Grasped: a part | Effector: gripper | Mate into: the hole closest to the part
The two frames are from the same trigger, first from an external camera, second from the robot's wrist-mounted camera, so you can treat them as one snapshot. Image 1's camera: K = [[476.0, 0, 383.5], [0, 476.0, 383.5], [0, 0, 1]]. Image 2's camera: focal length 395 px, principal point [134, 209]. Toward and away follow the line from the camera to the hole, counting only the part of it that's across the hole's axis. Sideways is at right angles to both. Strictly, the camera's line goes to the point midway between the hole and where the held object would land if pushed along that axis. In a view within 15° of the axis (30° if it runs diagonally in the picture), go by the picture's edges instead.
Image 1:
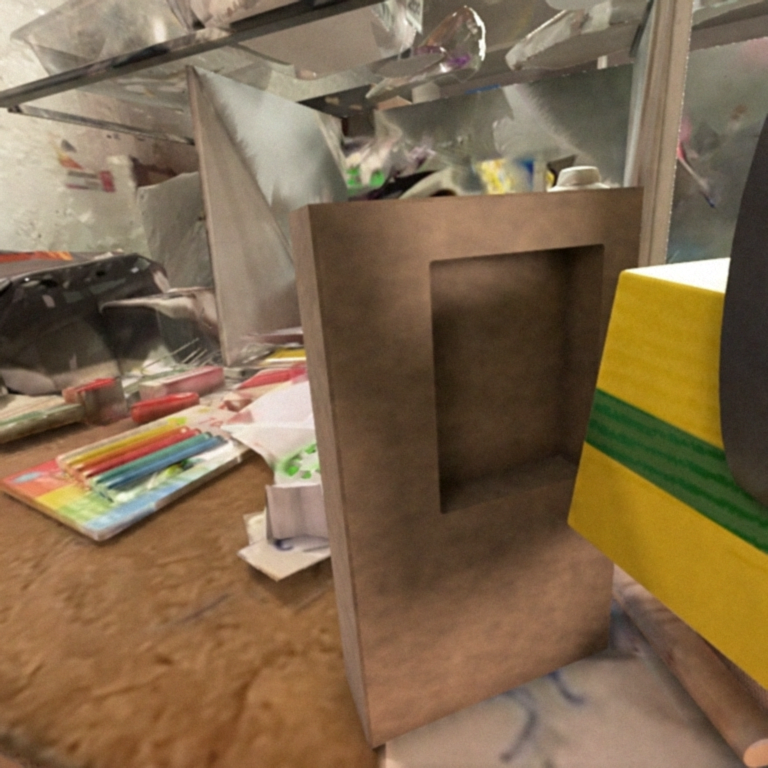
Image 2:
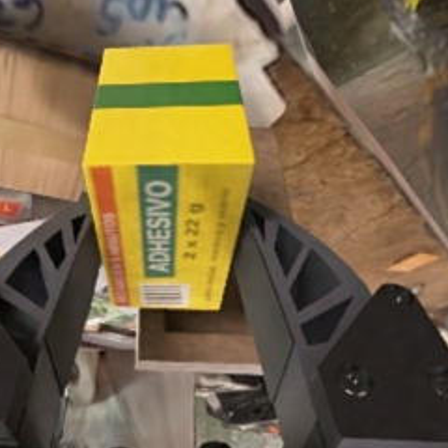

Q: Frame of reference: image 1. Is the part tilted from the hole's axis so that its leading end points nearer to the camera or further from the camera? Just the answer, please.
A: Nearer
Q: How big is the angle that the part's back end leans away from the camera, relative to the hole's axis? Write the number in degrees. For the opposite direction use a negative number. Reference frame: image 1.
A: 10
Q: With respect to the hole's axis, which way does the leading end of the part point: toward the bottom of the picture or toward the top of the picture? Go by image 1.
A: Up
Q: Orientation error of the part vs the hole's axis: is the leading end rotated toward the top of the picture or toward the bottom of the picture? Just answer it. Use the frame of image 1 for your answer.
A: Up
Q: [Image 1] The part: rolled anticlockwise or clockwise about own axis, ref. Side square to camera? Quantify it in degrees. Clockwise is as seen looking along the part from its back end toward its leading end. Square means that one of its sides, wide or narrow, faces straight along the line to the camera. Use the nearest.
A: 25° anticlockwise
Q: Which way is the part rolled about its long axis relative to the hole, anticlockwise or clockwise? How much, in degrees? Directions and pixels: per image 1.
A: 1° clockwise
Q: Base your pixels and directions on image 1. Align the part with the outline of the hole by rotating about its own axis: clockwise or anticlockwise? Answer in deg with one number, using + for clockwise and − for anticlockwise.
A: -1
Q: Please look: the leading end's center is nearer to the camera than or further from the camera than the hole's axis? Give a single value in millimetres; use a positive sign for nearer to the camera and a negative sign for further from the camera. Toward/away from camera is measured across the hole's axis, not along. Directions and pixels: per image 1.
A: -21
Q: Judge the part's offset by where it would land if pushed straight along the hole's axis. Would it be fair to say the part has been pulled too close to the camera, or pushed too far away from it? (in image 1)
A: pushed
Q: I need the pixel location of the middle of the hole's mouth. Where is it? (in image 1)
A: [521, 381]
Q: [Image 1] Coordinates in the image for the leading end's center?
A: [657, 392]
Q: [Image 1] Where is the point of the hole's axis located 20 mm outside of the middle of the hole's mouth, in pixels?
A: [583, 407]
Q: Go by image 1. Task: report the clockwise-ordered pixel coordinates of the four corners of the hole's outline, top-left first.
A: [428, 260], [604, 243], [591, 473], [440, 515]
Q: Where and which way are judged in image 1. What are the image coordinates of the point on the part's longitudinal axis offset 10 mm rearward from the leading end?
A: [704, 412]
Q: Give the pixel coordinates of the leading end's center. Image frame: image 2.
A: [165, 249]
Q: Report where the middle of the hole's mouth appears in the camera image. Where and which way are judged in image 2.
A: [210, 270]
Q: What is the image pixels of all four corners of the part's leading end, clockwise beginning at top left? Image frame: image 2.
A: [122, 201], [209, 200], [219, 310], [112, 308]
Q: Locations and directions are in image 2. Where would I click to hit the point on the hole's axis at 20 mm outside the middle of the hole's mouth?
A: [219, 253]
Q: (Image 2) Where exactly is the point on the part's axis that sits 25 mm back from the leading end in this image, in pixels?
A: [164, 212]
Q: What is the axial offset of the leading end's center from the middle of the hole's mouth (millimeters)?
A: 17
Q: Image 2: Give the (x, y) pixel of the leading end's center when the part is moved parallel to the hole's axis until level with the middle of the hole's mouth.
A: [161, 264]
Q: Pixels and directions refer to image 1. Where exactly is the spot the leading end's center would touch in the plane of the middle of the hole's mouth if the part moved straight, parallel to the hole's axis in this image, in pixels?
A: [599, 374]
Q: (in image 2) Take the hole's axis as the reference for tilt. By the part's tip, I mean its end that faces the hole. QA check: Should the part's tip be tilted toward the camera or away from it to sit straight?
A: The tip should be tilted 6° away from the camera.
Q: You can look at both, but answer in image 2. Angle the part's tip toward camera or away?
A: away
